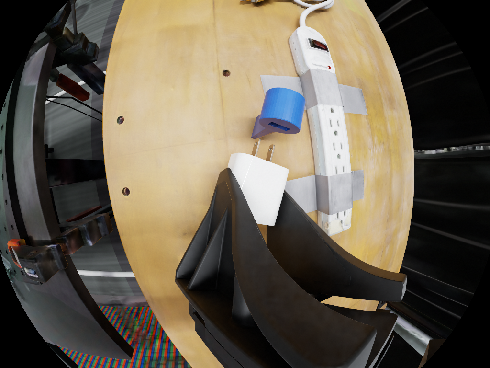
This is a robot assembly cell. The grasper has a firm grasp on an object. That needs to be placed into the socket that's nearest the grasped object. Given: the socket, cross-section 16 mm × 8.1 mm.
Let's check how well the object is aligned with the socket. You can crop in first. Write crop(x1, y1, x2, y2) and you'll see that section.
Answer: crop(200, 100, 330, 230)
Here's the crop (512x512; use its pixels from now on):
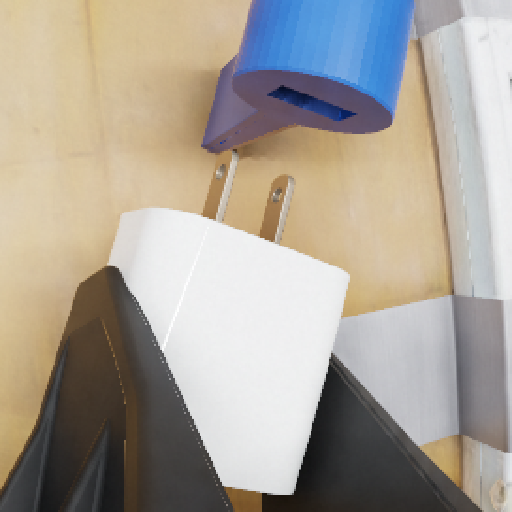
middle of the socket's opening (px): x=311, y=104
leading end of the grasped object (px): x=258, y=164
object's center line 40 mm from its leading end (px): x=204, y=371
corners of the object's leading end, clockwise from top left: x=218, y=153, x=234, y=148, x=297, y=175, x=279, y=178
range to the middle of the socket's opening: 13.4 cm
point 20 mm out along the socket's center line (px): x=288, y=203
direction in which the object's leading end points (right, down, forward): [0.26, -0.97, 0.02]
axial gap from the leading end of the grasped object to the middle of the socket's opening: 14 mm
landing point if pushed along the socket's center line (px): x=274, y=95
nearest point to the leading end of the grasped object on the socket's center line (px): x=295, y=173

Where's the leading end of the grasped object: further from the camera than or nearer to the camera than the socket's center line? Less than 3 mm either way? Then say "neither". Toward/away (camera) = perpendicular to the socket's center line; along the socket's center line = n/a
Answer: neither

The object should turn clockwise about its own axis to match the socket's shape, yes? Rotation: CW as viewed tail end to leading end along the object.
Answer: no

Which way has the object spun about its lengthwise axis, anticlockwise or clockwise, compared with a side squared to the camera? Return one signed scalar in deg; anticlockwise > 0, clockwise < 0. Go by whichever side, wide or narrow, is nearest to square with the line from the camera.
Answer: -28

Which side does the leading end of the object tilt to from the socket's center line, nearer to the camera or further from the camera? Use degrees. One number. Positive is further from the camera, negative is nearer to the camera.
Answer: 4

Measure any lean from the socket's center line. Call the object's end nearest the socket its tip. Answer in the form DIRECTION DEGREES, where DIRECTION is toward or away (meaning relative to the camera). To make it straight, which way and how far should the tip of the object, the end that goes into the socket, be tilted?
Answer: toward 4
